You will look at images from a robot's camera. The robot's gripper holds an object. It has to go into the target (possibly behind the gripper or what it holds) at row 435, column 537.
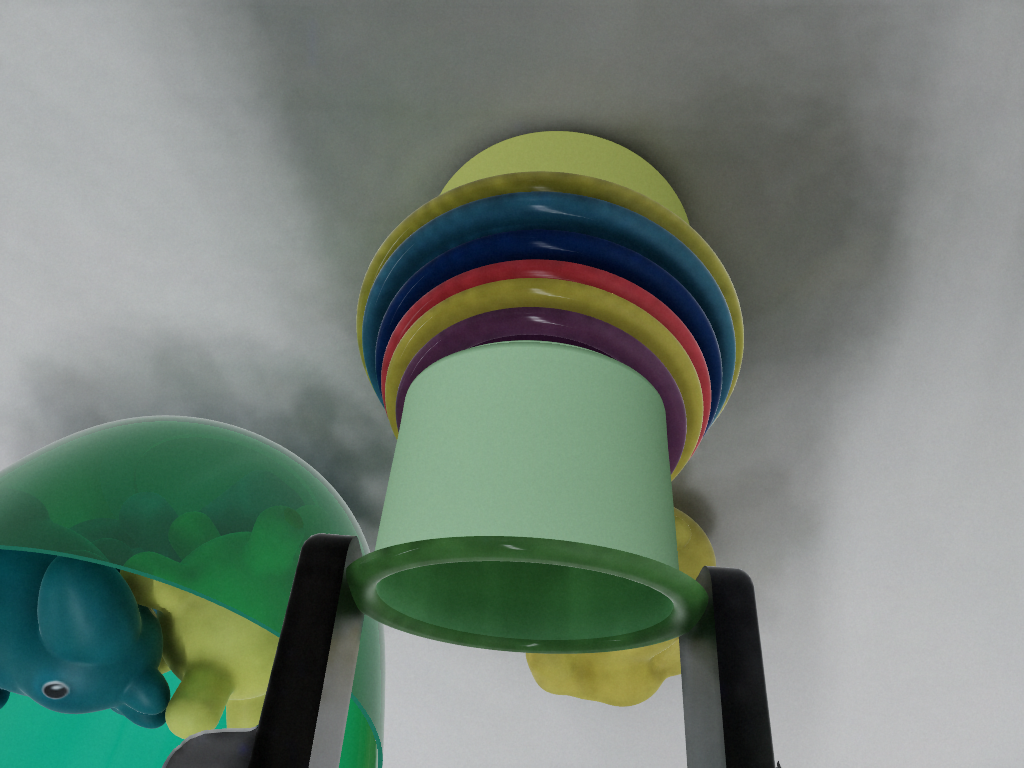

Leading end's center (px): (534, 403)
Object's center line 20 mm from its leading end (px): (528, 510)
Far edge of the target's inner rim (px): (527, 517)
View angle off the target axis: 43°
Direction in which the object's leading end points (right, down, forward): [0.06, -0.86, 0.51]
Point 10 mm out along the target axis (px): (533, 470)
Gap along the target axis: 13.5 mm
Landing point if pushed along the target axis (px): (541, 356)
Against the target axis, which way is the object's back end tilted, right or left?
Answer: Right
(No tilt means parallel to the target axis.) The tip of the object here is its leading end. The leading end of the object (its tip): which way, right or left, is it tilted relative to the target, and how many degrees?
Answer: Left, 4°
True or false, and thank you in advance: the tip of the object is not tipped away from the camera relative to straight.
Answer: True
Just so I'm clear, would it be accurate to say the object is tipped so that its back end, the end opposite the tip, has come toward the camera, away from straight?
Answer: No
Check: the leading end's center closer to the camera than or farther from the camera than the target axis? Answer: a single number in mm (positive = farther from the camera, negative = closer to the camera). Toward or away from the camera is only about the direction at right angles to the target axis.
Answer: -20.0
